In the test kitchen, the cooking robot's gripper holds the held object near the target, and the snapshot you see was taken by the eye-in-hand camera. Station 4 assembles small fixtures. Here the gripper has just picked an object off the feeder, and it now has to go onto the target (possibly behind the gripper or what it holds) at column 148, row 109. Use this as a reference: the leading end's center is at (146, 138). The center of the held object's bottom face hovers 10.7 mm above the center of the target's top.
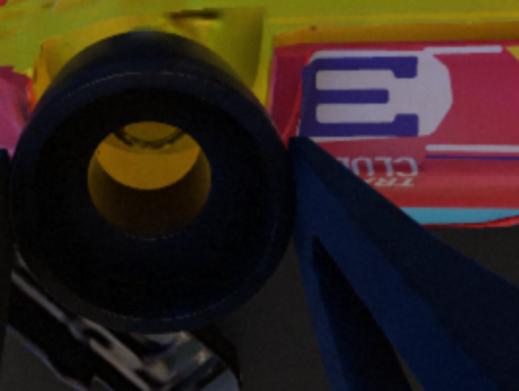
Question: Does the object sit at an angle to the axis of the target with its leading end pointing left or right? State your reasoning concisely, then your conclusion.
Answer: Leading end at (146, 138)
20 mm back along its center line: (149, 196)
If it were straight, that would be at (143, 204)
The difference has a component of 6.1 px right
At about 6.09 px/mm, that's 6.1 / 6.09 = 1.0 mm
Its back end leans asin(1.0 / 20) = 3° that way, so its leading end points left
Answer: left
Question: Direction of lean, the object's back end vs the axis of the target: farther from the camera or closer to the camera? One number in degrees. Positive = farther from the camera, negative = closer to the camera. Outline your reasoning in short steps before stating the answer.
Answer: Leading end at (146, 138)
20 mm back along its center line: (149, 196)
If it were straight, that would be at (143, 204)
The difference has a component of 7.9 px closer to the camera
At about 5.33 px/mm, that's 7.9 / 5.33 = 1.5 mm
Its back end leans asin(1.5 / 20) = 4° that way, so its leading end points farther from the camera
Answer: -4
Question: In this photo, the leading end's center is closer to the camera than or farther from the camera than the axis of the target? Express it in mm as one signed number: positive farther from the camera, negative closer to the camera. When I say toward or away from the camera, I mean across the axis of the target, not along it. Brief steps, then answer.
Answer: Leading end at (146, 138), target at (148, 109)
Gap along the axis ≈ 10.7 mm
Pushed straight on, it lands at (148, 110)
Its miss has a component of 0.8 px farther from the camera
Scale that way ≈ 4.25 px/mm
Offset = 0.8 / 4.25 = 0.2 mm
Answer: 0.2
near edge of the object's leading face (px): (151, 29)
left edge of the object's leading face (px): (34, 132)
